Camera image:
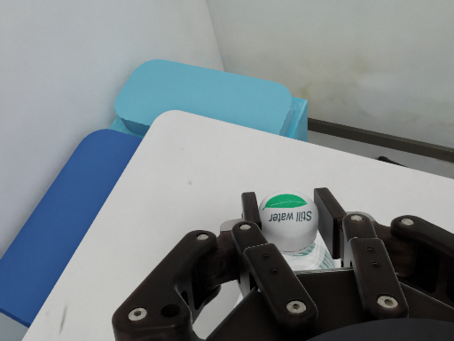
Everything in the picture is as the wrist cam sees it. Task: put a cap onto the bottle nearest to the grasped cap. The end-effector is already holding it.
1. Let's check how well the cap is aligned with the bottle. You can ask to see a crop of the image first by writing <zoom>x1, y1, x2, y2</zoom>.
<zoom>250, 170, 360, 280</zoom>
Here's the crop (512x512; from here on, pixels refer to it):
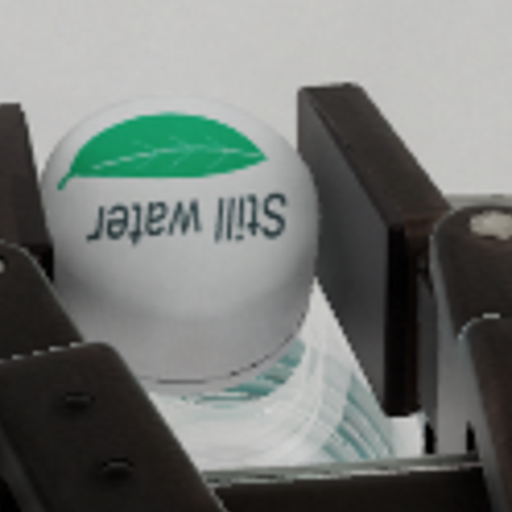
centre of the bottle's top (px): [219, 319]
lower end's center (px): [169, 276]
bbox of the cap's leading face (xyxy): [31, 167, 310, 397]
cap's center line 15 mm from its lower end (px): [177, 199]
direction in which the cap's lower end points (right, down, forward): [0.06, 0.68, 0.73]
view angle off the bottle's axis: 19°
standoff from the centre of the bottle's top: 10 mm
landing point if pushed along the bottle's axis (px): [173, 304]
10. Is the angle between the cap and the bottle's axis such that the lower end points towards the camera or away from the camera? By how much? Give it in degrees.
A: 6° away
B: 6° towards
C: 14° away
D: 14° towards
D
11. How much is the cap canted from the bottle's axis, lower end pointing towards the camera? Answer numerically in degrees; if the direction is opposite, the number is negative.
14
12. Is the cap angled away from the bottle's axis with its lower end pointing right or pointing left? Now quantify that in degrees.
left, 7°
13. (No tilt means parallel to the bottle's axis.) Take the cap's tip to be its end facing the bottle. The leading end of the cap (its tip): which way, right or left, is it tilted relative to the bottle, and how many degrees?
Left, 7°
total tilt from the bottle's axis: 15°
